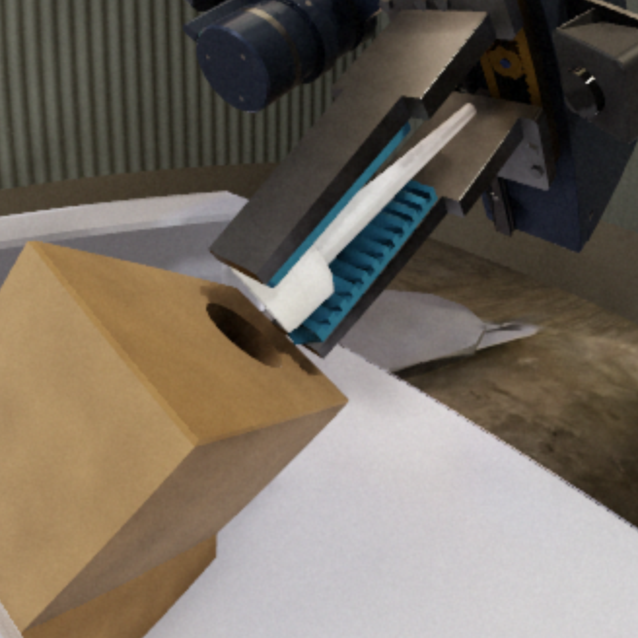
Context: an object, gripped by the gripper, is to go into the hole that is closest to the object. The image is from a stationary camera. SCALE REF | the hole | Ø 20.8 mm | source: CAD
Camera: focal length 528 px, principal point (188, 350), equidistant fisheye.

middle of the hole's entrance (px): (245, 334)
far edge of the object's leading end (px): (258, 300)
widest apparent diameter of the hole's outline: 97 px
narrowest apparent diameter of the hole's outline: 26 px
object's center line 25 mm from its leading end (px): (343, 225)
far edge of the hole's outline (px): (252, 324)
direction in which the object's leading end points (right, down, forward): [-0.74, 0.66, 0.13]
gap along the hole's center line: 7.3 mm
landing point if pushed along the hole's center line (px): (239, 325)
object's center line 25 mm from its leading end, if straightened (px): (332, 210)
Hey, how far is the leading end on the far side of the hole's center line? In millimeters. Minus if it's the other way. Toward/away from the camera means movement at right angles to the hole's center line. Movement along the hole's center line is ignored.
2.8
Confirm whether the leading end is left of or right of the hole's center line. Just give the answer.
left
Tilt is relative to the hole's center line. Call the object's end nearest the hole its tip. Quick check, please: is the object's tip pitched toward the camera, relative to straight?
Yes
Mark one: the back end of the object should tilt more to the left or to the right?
left
